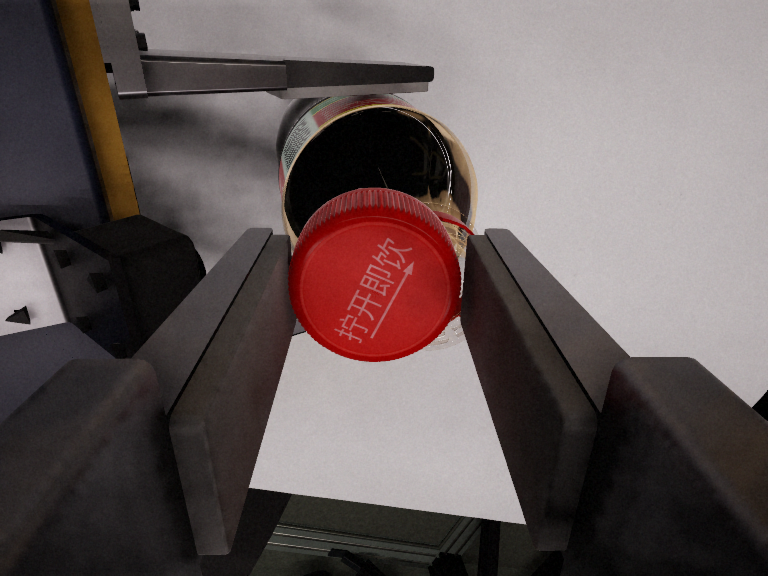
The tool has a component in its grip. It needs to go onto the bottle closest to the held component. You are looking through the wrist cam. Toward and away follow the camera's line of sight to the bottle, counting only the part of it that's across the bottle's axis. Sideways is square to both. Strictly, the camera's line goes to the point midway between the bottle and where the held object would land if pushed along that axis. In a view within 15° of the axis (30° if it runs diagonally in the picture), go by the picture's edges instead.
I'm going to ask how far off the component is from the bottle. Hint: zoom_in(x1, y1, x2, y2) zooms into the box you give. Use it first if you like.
zoom_in(100, 0, 540, 440)
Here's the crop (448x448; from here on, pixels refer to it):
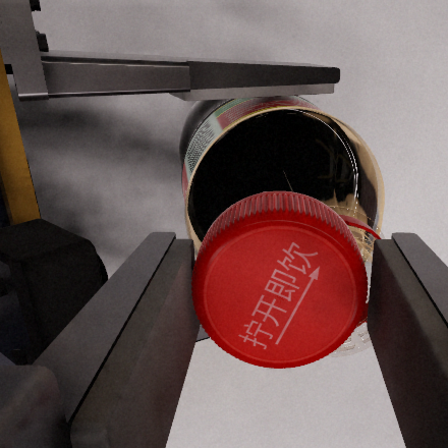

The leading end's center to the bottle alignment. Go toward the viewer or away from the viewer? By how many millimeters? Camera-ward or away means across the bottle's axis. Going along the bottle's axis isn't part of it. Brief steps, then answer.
Leading end at (279, 269), bottle at (346, 308)
Gap along the axis ≈ 2.8 mm
Pushed straight on, it lands at (276, 262)
Its miss has a component of 73.3 px toward the viewer
Scale that way ≈ 4.26 px/mm
Offset = 73.3 / 4.26 = 17.2 mm
Answer: away, 17.2 mm

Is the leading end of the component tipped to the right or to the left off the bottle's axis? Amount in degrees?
right, 8°

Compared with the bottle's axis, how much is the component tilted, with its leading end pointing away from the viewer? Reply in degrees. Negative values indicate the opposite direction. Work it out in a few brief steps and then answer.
Leading end at (279, 269)
10 mm back along its center line: (279, 292)
If it were straight, that would be at (291, 294)
The difference has a component of 6.8 px toward the viewer
At about 5.09 px/mm, that's 6.8 / 5.09 = 1.3 mm
Its tail end leans asin(1.3 / 10) = 7° that way, so its leading end points away from the viewer
Answer: 7
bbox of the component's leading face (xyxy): [199, 190, 359, 338]
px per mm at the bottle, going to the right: 4.8
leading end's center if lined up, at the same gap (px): (350, 315)
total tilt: 11°
